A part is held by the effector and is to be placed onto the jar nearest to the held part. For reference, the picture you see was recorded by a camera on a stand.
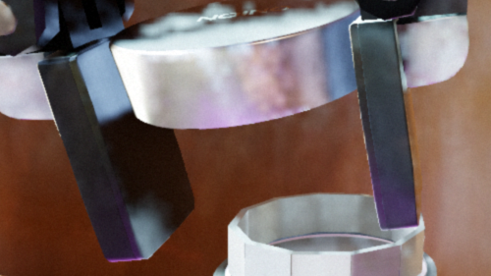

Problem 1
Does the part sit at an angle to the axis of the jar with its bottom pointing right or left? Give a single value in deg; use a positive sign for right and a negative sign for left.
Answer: 13.4
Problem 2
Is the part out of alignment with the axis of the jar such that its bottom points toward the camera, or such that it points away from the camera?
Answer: Away
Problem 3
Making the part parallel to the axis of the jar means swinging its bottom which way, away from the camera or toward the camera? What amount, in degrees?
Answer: Toward, 12.2°
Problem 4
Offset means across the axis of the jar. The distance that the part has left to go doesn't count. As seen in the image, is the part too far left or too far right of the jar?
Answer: Too far left
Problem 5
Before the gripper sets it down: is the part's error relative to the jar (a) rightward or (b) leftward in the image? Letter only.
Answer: b
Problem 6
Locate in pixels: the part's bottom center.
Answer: x=263, y=81
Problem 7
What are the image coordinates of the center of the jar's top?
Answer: x=331, y=218
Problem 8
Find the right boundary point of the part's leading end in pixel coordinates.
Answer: x=377, y=62
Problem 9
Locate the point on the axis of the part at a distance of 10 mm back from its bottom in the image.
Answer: x=249, y=29
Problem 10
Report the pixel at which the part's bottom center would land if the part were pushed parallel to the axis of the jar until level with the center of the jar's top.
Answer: x=261, y=215
